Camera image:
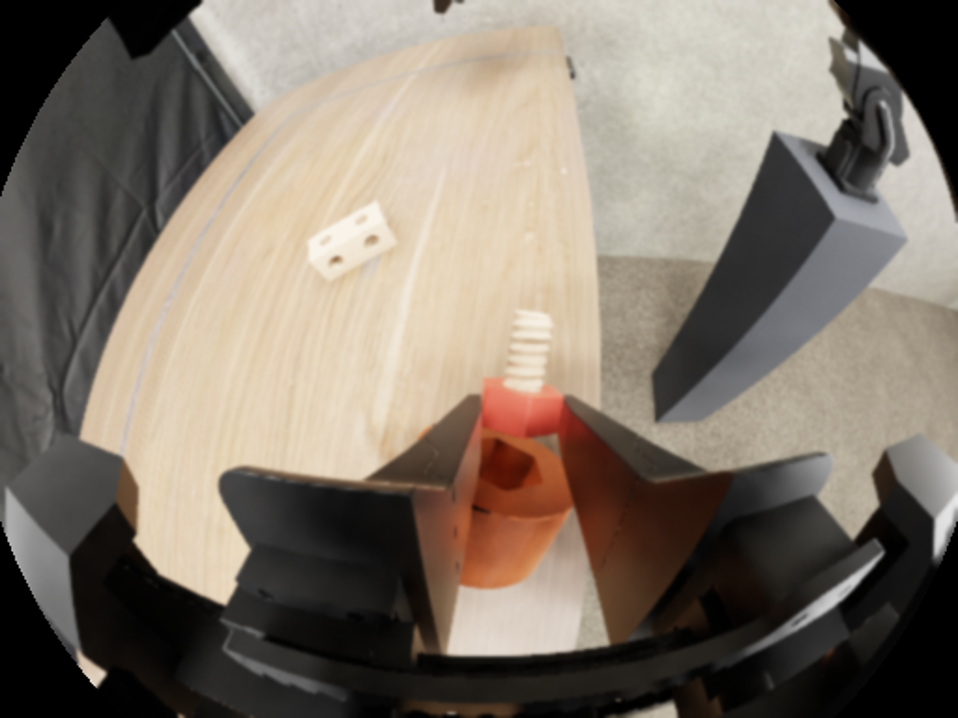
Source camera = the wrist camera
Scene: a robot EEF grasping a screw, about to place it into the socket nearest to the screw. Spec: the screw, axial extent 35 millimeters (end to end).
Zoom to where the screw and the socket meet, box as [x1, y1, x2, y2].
[350, 230, 640, 520]
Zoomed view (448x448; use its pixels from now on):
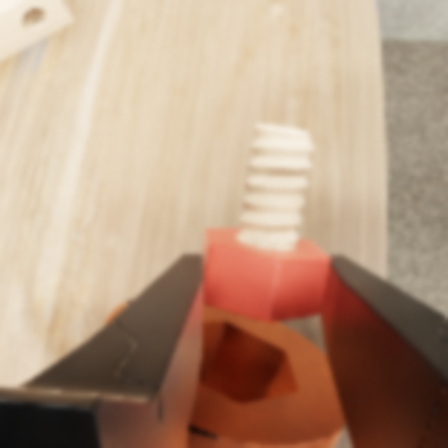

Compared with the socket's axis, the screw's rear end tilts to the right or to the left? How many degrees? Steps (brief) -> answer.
Leading end at (256, 298)
30 mm back along its center line: (281, 153)
If it were straight, that would be at (307, 161)
The difference has a component of 27.3 px to the left
At about 5.16 px/mm, that's 27.3 / 5.16 = 5.3 mm
Its rear end leans asin(5.3 / 30) = 10° that way, so its leading end points to the right
Answer: 10° left

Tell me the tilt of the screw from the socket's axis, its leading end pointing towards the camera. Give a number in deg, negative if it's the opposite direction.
4

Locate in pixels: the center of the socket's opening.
(231, 357)

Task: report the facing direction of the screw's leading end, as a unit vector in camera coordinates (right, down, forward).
[-0.14, 0.98, 0.16]

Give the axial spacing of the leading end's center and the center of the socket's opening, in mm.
14.8

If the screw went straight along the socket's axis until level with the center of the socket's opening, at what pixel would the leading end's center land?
(232, 357)

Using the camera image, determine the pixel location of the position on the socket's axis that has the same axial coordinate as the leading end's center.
(255, 298)
